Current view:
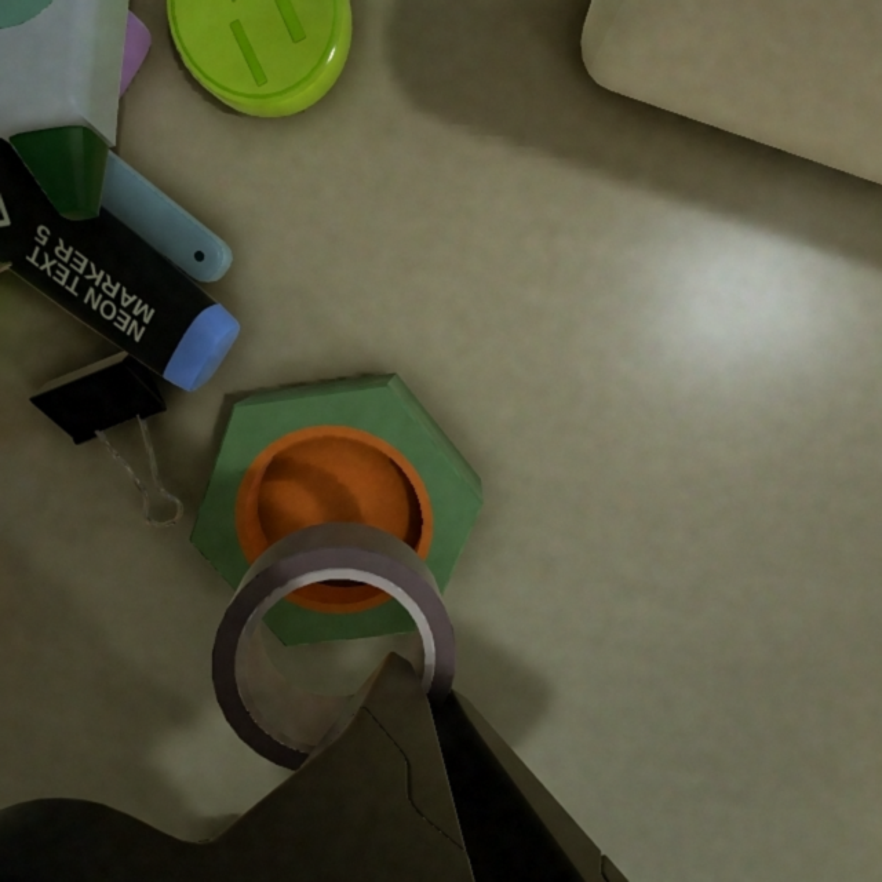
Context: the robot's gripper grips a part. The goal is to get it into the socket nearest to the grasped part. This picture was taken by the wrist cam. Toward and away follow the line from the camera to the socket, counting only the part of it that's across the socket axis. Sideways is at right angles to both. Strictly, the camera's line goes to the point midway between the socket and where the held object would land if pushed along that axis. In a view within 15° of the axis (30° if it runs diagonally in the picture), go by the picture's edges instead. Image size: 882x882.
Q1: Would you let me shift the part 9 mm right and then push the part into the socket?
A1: Not yet. That move goes the wrong way. Swing the part's back end 6° left and 9° farther from the camera, pivoting on its leading end. Shift the part 9 mm left. Then push it straight in.
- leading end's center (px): (339, 623)
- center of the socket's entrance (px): (333, 522)
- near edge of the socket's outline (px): (369, 444)
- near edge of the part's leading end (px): (381, 528)
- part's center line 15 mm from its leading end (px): (337, 664)
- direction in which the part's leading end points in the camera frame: [-0.13, -0.12, 0.98]
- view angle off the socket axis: 23°
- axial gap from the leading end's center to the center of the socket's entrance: 37 mm
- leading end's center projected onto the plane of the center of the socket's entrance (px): (369, 542)
